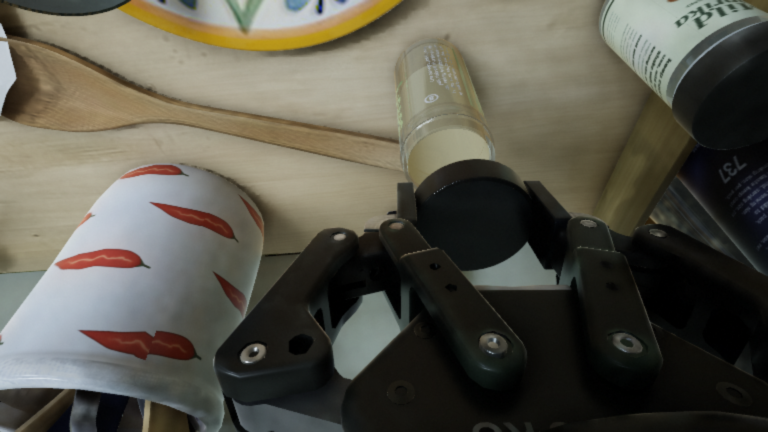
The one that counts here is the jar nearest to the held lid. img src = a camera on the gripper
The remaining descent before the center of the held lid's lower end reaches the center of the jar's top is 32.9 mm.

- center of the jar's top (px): [448, 164]
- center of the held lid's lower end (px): [467, 209]
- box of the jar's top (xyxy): [403, 125, 495, 197]
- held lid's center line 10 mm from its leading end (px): [471, 224]
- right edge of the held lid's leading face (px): [527, 195]
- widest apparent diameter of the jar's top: 94 px
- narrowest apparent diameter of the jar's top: 71 px
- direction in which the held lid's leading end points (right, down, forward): [0.00, -0.62, 0.79]
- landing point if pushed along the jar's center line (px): [456, 162]
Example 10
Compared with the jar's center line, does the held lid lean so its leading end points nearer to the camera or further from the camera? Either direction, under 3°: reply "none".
further
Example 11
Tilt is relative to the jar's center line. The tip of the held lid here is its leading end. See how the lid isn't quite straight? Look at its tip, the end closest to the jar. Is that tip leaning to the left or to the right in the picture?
Left
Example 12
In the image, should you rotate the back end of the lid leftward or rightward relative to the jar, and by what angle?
Leftward, 2°
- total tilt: 9°
